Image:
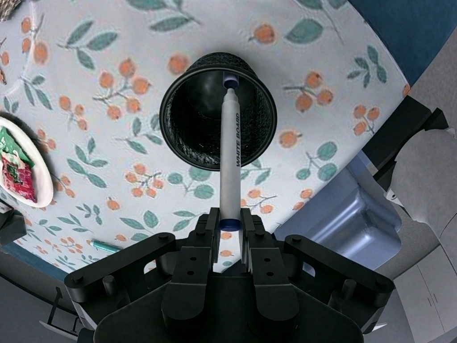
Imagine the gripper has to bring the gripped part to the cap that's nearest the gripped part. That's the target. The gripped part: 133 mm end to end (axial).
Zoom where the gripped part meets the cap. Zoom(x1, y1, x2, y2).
zoom(190, 50, 290, 150)
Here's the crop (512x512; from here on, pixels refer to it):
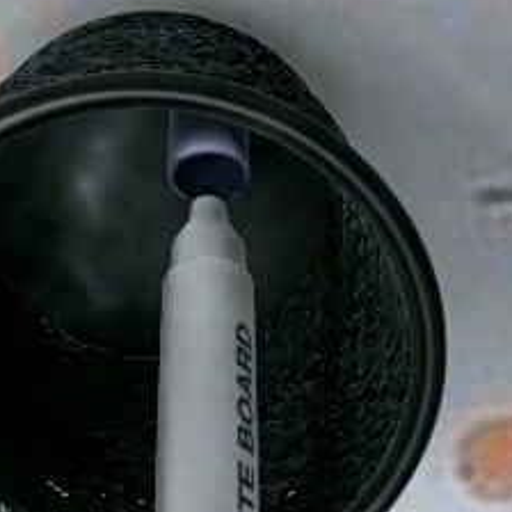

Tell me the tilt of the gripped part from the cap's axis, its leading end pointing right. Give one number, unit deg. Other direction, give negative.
+1

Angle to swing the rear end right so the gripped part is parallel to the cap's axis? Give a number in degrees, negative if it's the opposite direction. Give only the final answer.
+1

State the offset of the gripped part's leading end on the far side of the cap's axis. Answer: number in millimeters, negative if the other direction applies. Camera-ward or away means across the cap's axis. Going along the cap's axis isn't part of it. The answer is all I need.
-7

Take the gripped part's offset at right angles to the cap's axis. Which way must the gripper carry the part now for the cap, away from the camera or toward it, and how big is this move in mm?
Away from the camera, 7 mm.

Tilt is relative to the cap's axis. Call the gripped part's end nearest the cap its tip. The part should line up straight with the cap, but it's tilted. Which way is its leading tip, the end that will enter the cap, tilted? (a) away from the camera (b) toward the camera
a

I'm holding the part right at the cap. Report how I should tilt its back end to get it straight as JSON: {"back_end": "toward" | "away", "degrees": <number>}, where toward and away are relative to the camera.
{"back_end": "away", "degrees": 7}

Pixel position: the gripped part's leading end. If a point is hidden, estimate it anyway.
(208, 187)

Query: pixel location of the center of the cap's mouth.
(208, 177)

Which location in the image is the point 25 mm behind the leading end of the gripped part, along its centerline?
(208, 282)

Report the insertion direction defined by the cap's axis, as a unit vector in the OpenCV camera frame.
[-0.01, -0.94, 0.35]

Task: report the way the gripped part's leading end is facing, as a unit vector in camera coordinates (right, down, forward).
[0.01, -0.89, 0.46]

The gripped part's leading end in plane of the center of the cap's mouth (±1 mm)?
no

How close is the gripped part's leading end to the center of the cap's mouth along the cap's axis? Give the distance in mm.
9 mm

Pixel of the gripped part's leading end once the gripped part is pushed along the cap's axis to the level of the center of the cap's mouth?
(207, 152)
